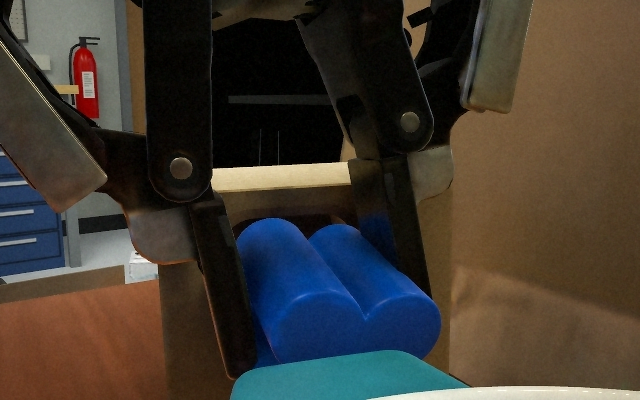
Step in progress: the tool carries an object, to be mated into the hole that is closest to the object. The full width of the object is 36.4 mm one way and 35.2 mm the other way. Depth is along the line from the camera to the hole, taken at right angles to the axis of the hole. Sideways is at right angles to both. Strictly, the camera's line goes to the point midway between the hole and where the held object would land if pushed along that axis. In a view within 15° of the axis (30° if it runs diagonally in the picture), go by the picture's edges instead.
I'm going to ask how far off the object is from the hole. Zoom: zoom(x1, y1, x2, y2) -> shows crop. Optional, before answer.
zoom(170, 150, 420, 400)
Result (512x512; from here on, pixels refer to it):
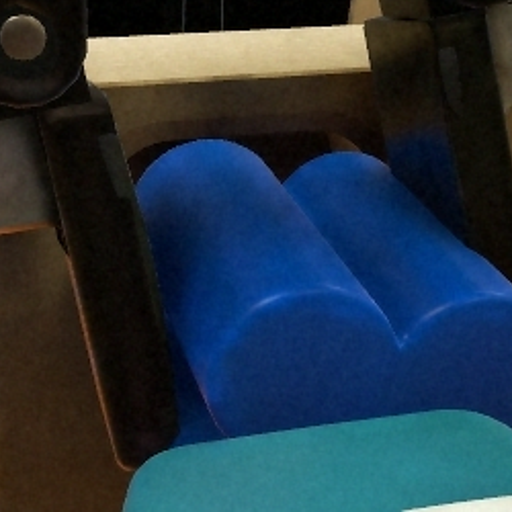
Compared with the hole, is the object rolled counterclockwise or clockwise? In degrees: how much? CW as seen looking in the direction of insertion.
Clockwise, 11°
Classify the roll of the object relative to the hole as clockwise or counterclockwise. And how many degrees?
Clockwise, 11°
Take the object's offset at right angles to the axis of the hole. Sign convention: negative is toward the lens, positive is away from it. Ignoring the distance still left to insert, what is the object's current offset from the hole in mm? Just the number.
-1.4
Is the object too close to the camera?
Yes.
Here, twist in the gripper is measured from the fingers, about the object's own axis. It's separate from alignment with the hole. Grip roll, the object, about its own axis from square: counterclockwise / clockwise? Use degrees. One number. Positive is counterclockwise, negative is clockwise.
-19
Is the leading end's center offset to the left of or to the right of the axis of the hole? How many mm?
Right, 1.0 mm
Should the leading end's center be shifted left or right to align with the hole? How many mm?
Left, 1.0 mm
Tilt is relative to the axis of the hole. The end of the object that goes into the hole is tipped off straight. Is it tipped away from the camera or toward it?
toward
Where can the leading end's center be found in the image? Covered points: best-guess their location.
(257, 273)
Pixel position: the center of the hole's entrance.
(244, 266)
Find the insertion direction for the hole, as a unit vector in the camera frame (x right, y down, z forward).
[-0.24, -0.17, 0.96]
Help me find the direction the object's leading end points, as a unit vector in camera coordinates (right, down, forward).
[-0.32, -0.31, 0.90]
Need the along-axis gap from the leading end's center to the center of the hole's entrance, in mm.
8.0 mm
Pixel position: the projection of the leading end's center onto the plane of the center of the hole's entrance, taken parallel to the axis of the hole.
(245, 254)
